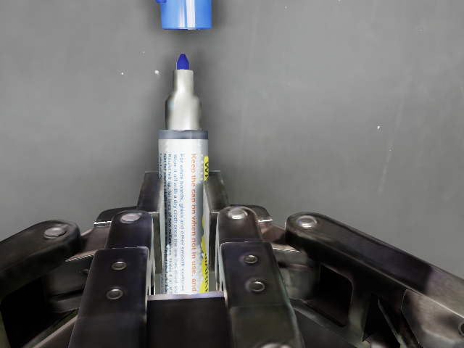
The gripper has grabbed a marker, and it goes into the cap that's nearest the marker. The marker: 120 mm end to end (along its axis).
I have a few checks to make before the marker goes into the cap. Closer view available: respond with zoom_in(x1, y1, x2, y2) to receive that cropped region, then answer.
zoom_in(120, 0, 240, 120)
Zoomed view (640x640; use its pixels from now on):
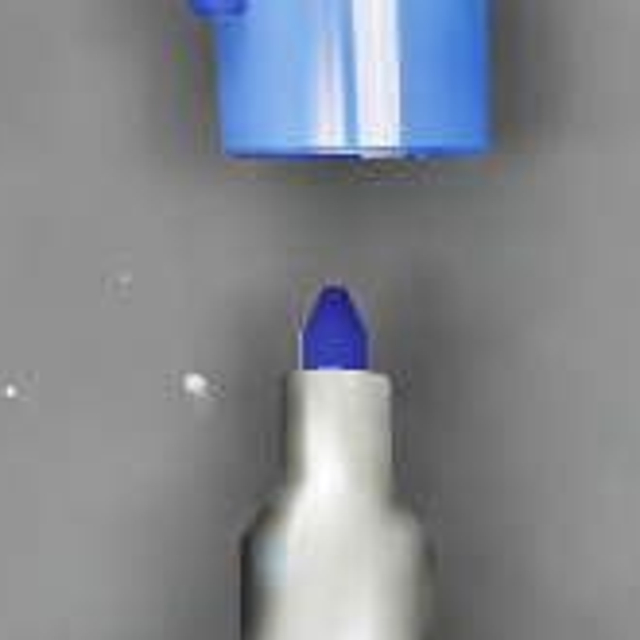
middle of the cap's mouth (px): (355, 154)
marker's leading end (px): (334, 283)
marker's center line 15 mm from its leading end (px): (336, 509)
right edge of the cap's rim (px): (455, 154)
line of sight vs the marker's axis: 78°
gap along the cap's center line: 8.2 mm
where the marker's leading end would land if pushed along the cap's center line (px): (329, 154)
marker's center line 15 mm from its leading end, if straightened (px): (344, 509)

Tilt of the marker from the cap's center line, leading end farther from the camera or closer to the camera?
farther

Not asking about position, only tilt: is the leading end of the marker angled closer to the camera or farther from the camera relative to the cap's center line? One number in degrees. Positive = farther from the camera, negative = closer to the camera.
14

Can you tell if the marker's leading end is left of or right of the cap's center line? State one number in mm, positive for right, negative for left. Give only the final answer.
-1.8

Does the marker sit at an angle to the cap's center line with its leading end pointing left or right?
right
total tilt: 14°
